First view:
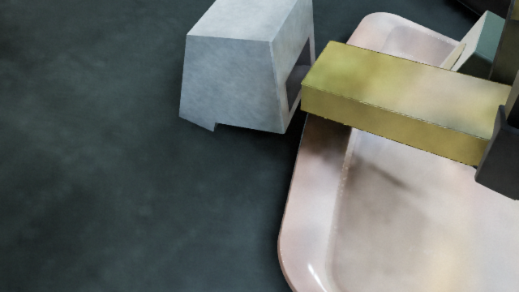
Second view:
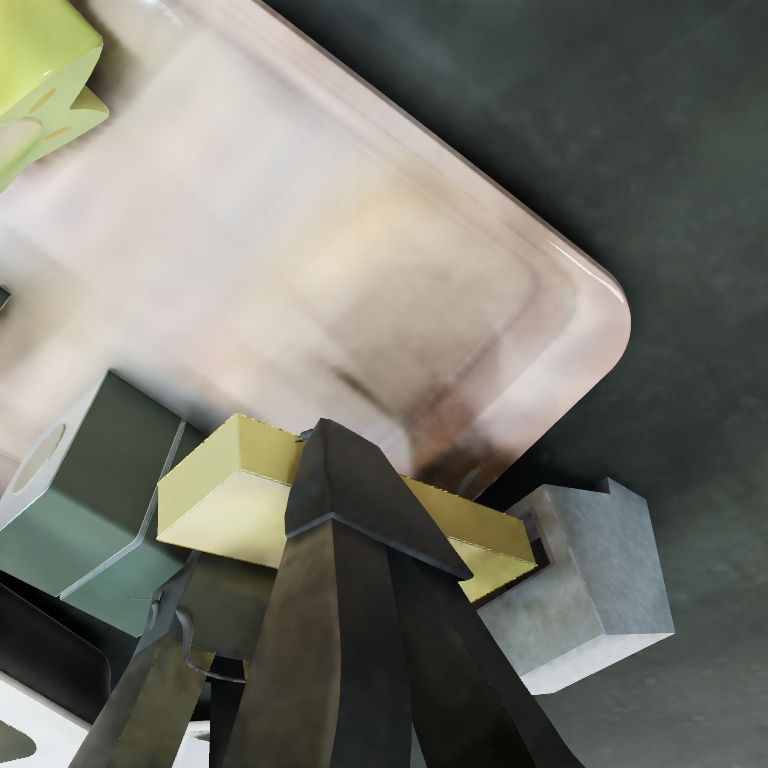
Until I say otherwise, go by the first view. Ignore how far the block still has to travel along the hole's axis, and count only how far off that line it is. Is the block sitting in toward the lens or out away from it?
in

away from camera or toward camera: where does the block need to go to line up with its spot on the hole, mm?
away from camera, 2.2 mm

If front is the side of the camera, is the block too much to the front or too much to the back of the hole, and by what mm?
Too much to the front, 2.2 mm.

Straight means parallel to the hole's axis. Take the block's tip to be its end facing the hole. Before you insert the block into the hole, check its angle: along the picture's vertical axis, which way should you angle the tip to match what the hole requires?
Down
